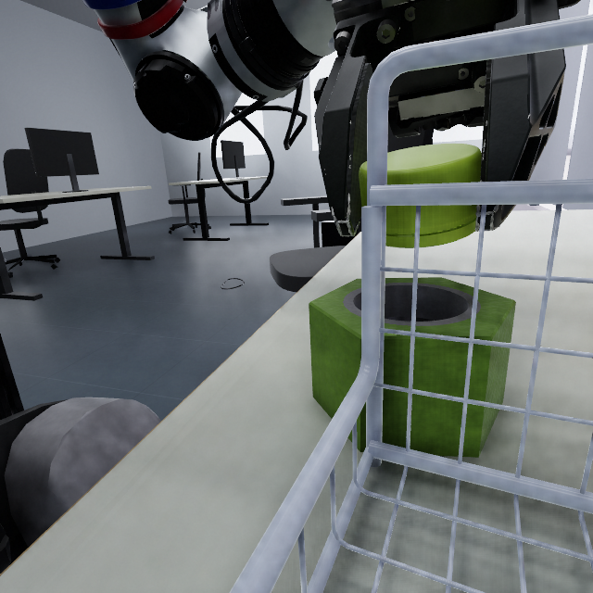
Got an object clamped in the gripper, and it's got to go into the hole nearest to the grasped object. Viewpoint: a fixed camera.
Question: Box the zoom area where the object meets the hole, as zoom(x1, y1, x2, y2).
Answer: zoom(290, 90, 570, 370)
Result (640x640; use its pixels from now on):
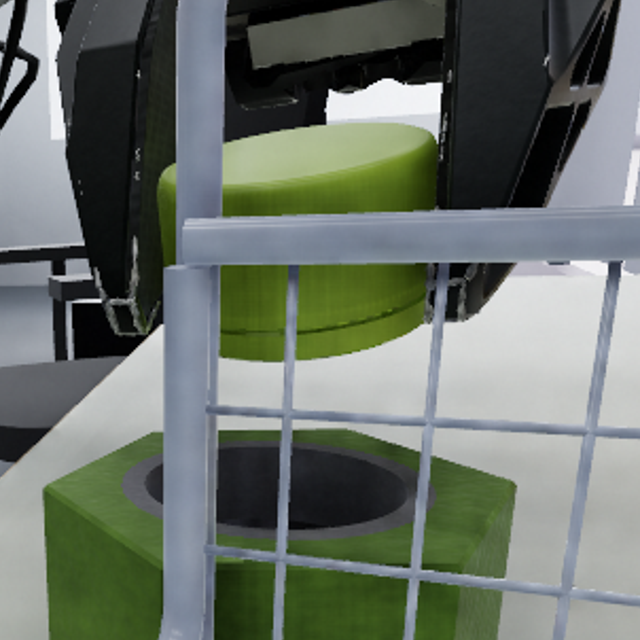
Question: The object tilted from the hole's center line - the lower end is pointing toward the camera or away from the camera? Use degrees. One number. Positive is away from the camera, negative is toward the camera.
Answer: +12
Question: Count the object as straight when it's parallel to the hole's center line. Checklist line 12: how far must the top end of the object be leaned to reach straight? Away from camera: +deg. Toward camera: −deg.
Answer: 12°
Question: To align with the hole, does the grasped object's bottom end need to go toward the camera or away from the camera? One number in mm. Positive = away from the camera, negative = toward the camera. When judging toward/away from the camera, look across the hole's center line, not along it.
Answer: +1.2
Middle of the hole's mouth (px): [271, 482]
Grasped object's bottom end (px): [298, 313]
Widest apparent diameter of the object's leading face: 268 px
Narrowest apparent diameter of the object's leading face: 89 px
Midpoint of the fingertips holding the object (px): [270, 319]
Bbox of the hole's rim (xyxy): [144, 446, 408, 529]
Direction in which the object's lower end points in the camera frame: [0.19, 0.87, 0.46]
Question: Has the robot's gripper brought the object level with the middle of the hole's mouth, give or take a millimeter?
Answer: No
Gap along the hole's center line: 21.3 mm
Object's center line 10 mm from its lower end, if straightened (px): [303, 224]
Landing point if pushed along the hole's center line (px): [290, 486]
